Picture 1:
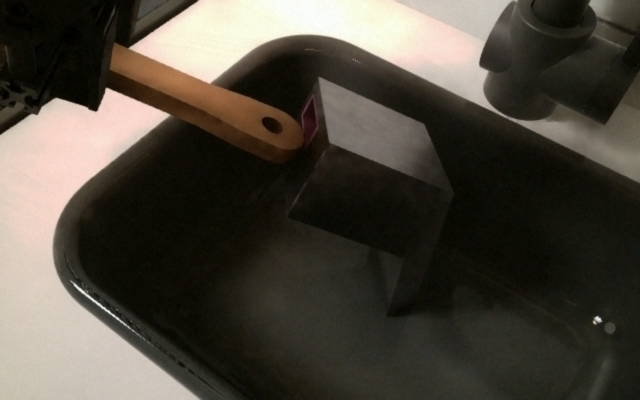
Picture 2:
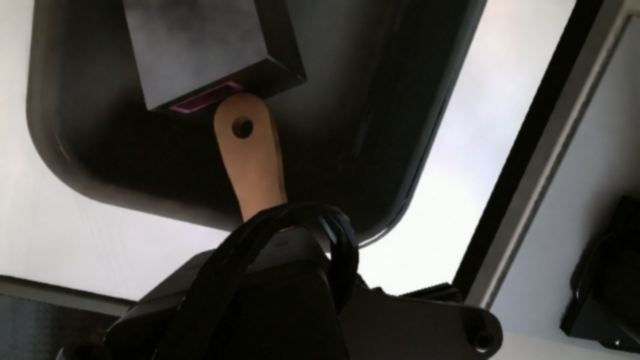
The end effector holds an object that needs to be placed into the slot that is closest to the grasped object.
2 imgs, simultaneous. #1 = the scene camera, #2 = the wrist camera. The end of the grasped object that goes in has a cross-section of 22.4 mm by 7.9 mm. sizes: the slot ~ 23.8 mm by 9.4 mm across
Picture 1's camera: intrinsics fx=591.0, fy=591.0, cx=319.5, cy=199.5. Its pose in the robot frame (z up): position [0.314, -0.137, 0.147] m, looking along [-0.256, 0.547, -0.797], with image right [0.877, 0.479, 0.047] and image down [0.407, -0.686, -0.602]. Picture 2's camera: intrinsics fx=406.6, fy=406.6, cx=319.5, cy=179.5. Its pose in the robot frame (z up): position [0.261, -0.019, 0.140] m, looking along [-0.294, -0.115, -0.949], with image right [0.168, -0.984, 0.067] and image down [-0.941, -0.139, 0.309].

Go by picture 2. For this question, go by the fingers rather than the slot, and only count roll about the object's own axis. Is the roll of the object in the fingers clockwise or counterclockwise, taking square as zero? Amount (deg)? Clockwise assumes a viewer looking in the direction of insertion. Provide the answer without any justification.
Counterclockwise, 13°
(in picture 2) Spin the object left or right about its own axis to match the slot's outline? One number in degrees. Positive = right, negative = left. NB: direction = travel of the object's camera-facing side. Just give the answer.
-10
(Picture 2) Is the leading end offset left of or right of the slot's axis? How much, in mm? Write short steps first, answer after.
Leading end at (238, 96), slot at (207, 98)
Gap along the axis ≈ 1.2 mm
Pushed straight in, it lands at (237, 93)
Its miss has a component of 30.1 px right
Scale that way ≈ 2.64 px/mm
Offset = 30.1 / 2.64 = 11.4 mm
Answer: Right, 11.4 mm
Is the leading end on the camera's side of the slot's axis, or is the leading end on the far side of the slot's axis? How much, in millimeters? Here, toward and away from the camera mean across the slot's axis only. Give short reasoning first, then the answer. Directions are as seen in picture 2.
Picture 2: leading end at (238, 96), slot at (207, 98)
Picture 1: leading end at (300, 145), slot at (309, 120)
Let g be the gap along the axis, d the offset away from picture 2's camera, and s the offset to the right in picture 2
s ≈ 11.4 mm
In picture 2 it looks 1.5 mm out along the axis: 0.93 g + 0.35 d - 0.01 s = 1.5
In picture 1 it looks 10.2 mm across the axis (down is positive): 0.58 d + 0.82 s = 10.2
Solving: g = 1.2 mm, d = 1.5 mm
Answer: Far side, 1.5 mm
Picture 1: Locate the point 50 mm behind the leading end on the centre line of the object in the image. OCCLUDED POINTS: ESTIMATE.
(176, 93)
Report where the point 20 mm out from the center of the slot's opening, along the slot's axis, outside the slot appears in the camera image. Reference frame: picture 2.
(219, 148)
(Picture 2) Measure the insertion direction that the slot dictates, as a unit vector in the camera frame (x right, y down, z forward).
[-0.26, -0.96, 0.11]
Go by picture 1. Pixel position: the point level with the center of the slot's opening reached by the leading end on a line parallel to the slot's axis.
(302, 146)
